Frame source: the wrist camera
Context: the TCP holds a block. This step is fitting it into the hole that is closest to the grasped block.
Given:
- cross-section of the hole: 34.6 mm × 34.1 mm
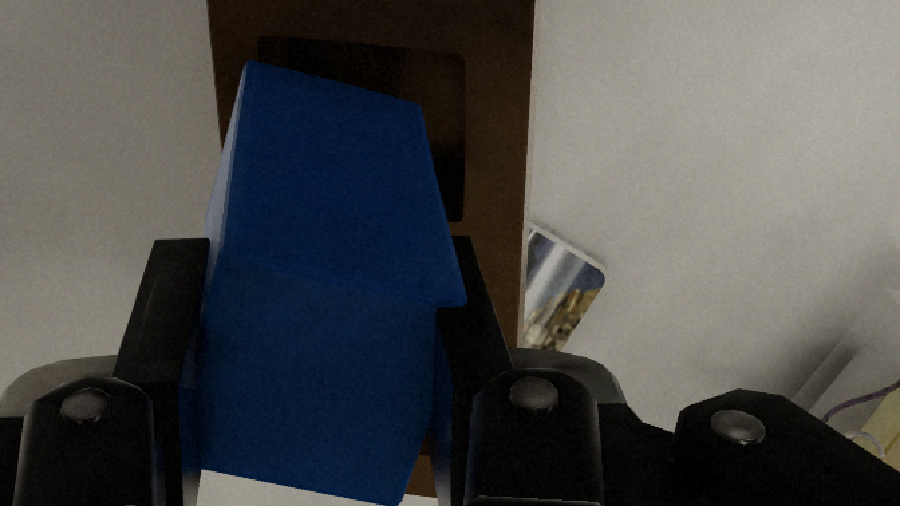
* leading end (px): (313, 163)
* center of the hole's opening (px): (363, 131)
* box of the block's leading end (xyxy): [203, 57, 426, 262]
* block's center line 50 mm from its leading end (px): (312, 335)
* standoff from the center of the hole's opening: 0.007 m
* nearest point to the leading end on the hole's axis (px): (355, 155)
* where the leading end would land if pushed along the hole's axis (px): (321, 139)
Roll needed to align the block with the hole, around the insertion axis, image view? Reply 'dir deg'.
ccw 16
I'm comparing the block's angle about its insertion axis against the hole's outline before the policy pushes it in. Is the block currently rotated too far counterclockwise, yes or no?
No.
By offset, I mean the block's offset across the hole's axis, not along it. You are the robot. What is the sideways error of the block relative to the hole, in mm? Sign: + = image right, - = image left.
-6 mm
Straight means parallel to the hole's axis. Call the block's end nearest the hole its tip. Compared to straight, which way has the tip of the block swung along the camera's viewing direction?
Away from the camera
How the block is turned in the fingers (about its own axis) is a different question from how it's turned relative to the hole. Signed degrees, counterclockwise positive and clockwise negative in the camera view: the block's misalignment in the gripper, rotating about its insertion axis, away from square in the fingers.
-15°
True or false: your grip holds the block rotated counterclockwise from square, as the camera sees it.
False
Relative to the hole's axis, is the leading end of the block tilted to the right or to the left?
left
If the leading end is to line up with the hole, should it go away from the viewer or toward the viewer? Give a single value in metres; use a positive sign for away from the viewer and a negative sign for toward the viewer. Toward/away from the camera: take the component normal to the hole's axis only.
-0.004
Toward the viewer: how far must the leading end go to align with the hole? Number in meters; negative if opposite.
0.004
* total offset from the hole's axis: 0.007 m
